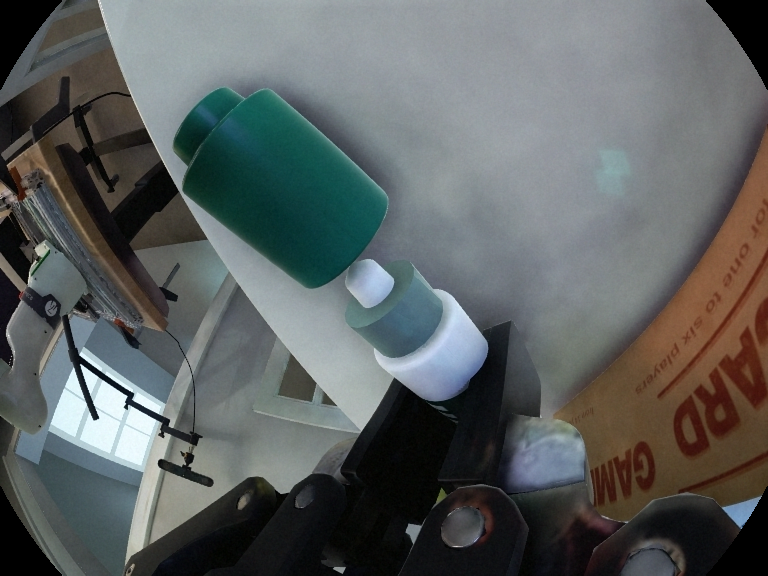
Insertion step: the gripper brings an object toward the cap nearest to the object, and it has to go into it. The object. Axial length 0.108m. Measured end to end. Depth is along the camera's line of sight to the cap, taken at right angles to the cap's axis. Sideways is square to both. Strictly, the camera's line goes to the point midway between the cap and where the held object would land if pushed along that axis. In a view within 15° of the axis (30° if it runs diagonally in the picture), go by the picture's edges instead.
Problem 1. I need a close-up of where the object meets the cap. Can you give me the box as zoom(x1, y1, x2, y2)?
zoom(250, 110, 540, 400)
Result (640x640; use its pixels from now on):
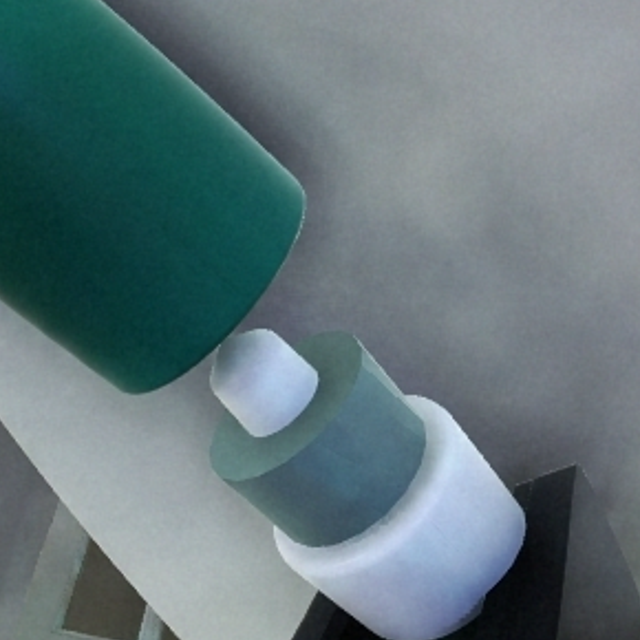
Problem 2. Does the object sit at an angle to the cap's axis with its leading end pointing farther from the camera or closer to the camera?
Farther
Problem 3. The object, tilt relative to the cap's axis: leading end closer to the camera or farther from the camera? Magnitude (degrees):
4.1° farther
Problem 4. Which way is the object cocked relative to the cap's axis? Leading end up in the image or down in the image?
Up
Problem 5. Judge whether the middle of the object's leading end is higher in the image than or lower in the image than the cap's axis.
Lower
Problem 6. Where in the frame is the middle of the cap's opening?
(206, 284)
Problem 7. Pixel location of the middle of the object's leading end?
(221, 339)
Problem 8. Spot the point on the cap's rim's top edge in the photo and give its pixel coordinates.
(287, 190)
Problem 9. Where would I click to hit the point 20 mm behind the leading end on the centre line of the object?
(381, 502)
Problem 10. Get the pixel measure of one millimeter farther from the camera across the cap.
4.7
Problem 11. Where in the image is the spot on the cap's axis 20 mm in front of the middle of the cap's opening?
(382, 434)
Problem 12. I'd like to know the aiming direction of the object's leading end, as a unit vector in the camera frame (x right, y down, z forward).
[-0.62, -0.65, -0.45]
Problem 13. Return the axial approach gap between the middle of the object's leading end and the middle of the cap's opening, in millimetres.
3.3
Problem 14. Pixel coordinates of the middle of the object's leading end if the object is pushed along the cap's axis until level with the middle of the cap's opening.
(186, 311)
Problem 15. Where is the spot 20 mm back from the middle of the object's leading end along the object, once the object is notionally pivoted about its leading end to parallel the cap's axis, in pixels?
(390, 476)
